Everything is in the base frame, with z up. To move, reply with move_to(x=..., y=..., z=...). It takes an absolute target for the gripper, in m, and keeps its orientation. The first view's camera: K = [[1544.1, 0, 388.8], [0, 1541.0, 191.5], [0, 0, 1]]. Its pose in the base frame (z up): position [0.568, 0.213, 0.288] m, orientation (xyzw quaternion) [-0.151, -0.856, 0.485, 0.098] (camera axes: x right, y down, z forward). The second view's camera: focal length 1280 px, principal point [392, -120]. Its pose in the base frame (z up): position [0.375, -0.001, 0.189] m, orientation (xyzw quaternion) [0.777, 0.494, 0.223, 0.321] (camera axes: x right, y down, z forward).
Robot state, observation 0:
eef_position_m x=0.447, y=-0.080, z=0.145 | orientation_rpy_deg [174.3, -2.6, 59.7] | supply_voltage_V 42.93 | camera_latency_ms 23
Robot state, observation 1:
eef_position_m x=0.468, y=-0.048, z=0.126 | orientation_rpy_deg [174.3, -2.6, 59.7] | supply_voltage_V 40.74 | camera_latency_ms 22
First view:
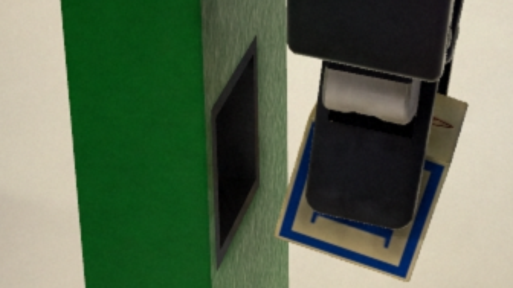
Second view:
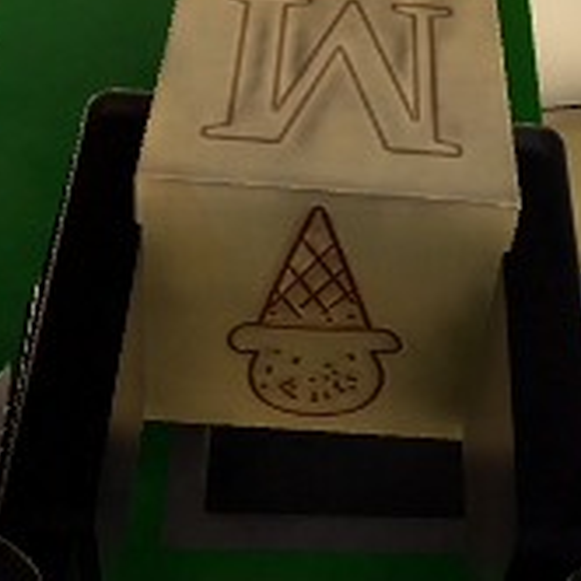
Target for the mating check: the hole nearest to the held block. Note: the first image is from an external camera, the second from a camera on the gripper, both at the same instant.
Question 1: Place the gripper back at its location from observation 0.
move_to(x=0.447, y=-0.080, z=0.145)

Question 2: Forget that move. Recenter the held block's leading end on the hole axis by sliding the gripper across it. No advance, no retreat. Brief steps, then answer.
Now at x=0.468, y=-0.048, z=0.126
Move by x=0.003, y=0.005, z=0.001
x: 0.468 + 0.003 = 0.471
y: -0.048 + 0.005 = -0.043
z: 0.126 + 0.001 = 0.127
So: move_to(x=0.471, y=-0.043, z=0.127)
